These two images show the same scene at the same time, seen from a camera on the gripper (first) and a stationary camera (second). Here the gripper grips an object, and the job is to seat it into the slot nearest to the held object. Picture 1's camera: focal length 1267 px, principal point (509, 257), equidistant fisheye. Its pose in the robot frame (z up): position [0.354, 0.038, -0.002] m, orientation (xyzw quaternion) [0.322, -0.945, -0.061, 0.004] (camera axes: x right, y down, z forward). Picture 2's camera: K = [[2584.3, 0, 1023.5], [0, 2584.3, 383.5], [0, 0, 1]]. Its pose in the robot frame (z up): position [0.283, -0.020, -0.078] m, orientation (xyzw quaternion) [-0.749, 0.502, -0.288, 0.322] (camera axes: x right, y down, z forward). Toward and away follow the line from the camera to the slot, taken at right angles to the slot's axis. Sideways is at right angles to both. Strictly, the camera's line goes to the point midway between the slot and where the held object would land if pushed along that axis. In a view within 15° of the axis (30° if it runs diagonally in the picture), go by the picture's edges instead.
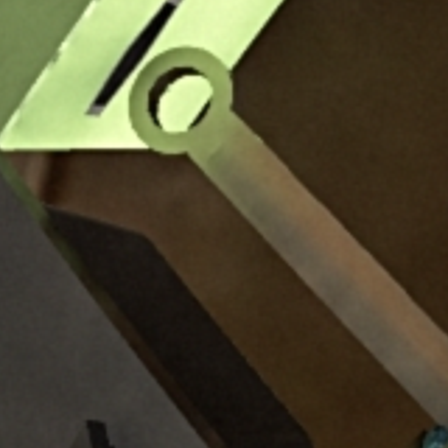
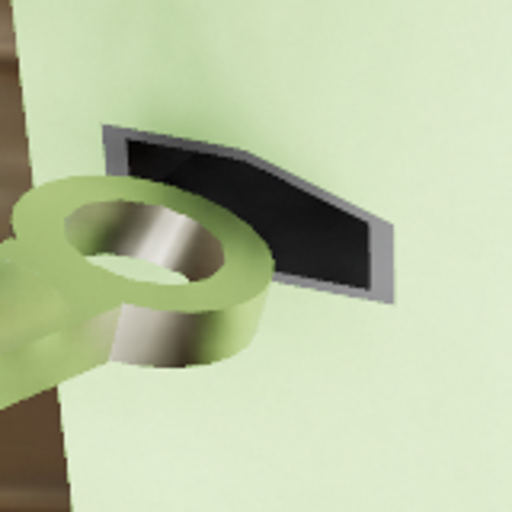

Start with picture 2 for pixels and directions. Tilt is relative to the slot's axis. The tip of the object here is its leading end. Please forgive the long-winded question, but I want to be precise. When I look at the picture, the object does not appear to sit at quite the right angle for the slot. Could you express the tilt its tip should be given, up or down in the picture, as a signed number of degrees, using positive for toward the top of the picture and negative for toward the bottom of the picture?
+14°

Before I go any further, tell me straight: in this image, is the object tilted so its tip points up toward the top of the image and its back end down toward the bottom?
No

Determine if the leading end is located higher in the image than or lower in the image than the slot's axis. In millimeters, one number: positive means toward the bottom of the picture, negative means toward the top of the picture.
0

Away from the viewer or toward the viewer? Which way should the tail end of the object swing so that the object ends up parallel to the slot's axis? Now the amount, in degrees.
away, 9°
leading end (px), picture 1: (151, 67)
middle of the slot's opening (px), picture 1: (134, 54)
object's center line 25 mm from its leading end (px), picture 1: (253, 178)
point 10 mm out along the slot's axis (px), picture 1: (184, 93)
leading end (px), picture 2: (220, 237)
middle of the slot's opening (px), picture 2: (248, 214)
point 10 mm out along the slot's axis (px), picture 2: (166, 291)
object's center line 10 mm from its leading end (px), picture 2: (122, 275)
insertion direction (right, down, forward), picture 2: [0.33, -0.57, 0.75]
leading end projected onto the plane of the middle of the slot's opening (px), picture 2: (249, 210)
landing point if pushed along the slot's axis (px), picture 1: (134, 54)

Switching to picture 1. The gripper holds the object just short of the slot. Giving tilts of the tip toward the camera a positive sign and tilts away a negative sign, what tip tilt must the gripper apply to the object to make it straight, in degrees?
+15°
